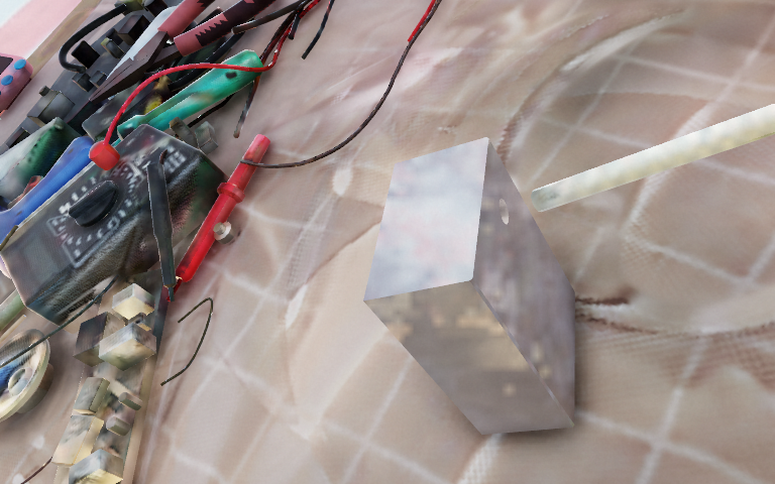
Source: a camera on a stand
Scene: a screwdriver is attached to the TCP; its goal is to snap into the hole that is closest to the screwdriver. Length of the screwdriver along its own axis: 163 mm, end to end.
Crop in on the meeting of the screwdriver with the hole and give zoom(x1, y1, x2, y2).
zoom(450, 140, 660, 350)
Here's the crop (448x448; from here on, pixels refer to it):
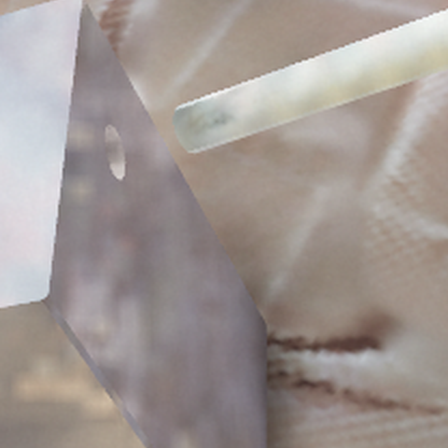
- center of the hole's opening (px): (115, 151)
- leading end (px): (186, 130)
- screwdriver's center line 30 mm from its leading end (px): (413, 44)
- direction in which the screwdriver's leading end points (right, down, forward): [-0.72, 0.28, 0.64]
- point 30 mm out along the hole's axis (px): (351, 95)
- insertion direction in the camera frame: [-0.86, 0.20, 0.47]
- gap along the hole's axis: 9.6 mm
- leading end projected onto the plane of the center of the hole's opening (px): (113, 147)
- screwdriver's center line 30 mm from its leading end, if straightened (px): (434, 71)
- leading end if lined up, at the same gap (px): (187, 134)

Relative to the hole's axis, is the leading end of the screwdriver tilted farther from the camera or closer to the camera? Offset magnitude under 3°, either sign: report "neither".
farther

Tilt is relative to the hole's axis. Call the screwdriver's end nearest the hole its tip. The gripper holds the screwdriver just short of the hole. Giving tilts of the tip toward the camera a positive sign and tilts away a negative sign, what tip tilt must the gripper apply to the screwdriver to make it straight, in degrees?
+12°

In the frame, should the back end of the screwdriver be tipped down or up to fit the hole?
down

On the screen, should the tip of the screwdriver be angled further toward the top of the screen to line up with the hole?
Yes

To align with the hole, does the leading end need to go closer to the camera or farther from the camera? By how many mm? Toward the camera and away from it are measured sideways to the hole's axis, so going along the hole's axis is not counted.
0.0 mm
